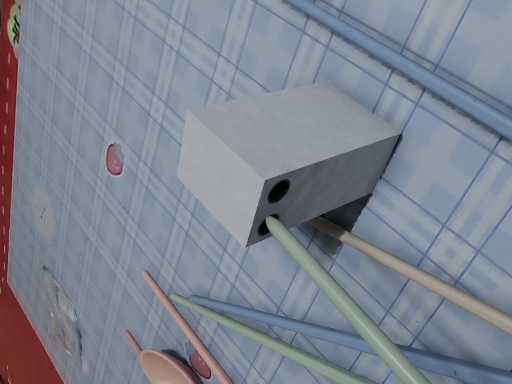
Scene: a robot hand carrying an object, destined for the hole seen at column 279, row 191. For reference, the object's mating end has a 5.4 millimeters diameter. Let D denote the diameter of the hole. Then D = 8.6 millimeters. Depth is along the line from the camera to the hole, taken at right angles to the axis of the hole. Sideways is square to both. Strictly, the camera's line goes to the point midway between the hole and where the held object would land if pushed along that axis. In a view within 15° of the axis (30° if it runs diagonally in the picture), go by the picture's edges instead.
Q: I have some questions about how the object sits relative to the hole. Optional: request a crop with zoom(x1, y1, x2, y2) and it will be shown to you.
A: zoom(210, 150, 350, 290)
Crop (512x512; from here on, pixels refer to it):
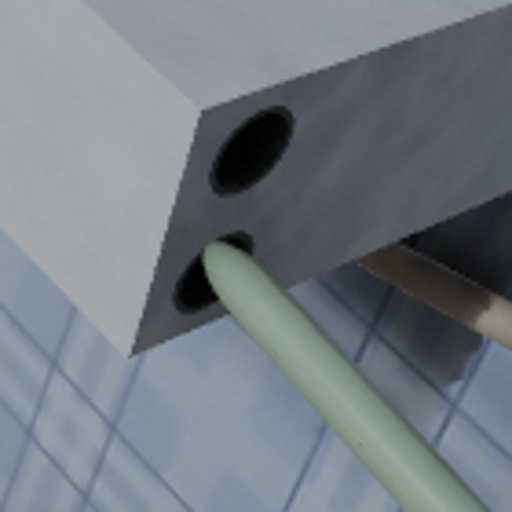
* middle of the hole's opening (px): (252, 151)
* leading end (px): (207, 245)
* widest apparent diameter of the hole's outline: 93 px
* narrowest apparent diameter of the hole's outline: 45 px
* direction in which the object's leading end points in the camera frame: [-0.59, -0.65, 0.48]
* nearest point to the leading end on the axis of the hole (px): (263, 161)
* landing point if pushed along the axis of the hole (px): (197, 235)
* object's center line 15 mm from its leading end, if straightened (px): (314, 348)
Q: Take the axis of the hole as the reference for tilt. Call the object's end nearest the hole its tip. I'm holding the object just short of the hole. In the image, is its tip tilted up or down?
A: Up
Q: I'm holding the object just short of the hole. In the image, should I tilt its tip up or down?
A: Down
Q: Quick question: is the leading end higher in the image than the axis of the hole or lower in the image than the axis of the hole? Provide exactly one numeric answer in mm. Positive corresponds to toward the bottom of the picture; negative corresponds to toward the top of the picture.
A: +9.2
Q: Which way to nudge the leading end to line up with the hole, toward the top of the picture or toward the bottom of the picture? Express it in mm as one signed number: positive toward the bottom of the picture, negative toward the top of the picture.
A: -9.2
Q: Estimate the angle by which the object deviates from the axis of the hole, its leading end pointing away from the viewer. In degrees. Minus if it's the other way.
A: -2.5
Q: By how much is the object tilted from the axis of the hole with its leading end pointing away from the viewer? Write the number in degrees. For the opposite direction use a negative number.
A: -2.5
